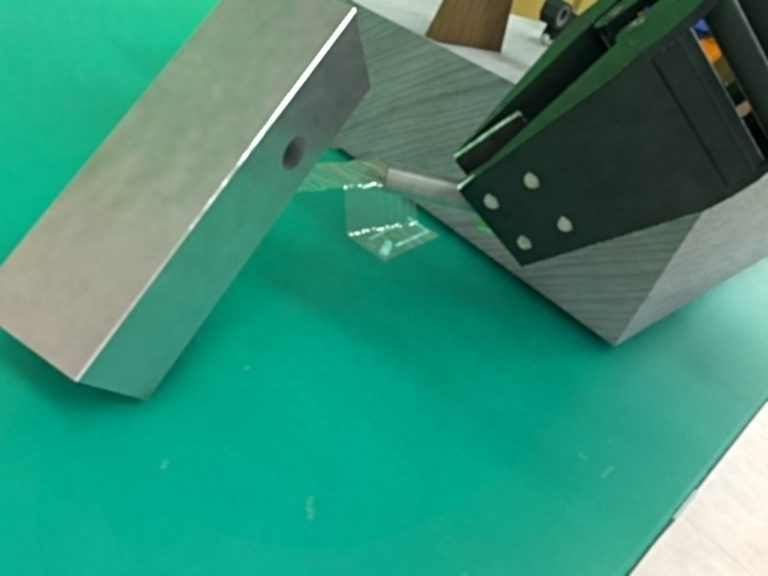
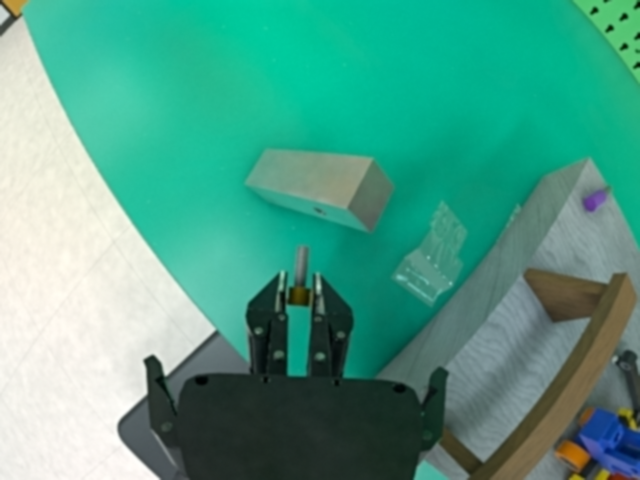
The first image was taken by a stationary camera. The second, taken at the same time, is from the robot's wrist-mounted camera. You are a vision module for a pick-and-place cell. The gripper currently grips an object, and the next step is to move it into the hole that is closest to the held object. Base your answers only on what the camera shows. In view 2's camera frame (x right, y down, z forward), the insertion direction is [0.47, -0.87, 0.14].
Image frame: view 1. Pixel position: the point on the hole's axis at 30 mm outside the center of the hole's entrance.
[386, 200]
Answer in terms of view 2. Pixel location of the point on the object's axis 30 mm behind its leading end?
[299, 292]
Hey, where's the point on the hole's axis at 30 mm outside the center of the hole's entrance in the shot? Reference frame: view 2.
[298, 250]
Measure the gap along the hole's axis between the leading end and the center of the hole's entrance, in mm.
26.8 mm
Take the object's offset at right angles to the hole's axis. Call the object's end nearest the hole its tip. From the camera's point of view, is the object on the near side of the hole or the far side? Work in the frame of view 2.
The near side.
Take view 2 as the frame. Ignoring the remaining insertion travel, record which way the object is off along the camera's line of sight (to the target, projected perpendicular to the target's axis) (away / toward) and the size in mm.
Toward, 5.2 mm
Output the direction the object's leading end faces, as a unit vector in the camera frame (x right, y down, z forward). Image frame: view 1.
[-0.97, -0.23, -0.03]
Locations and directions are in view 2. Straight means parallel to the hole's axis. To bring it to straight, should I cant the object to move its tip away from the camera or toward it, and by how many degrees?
Tip toward the camera, 6°
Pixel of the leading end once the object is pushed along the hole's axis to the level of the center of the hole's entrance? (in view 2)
[322, 211]
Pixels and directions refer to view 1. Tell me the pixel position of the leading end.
[385, 176]
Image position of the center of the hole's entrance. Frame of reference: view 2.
[319, 211]
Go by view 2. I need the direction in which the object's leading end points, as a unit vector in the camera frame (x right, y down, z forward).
[0.08, -0.98, 0.21]
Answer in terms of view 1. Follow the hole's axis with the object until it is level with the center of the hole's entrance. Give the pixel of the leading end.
[302, 134]
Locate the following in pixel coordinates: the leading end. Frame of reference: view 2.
[303, 246]
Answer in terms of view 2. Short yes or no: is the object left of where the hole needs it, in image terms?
No
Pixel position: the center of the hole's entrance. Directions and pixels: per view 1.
[294, 153]
